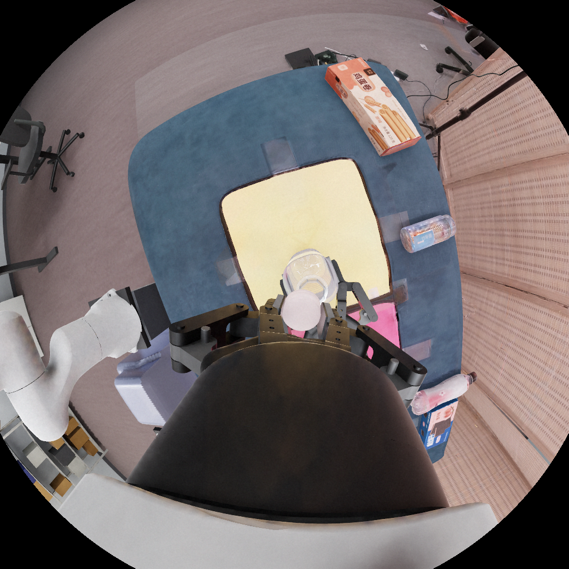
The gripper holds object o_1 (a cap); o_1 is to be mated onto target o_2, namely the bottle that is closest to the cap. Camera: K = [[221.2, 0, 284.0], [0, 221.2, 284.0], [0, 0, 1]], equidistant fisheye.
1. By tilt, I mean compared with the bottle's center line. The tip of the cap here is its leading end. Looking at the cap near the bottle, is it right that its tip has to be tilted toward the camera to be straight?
No
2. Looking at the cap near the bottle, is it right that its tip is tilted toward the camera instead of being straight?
Yes
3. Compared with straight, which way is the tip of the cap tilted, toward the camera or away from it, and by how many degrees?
Toward the camera, 10°
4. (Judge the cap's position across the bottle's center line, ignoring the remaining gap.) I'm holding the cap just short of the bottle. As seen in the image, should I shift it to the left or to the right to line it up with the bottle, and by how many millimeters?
To the right, 10.2 mm
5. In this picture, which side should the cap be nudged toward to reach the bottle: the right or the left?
It should be nudged toward the right.
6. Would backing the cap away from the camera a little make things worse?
Yes
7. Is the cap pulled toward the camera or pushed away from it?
pushed
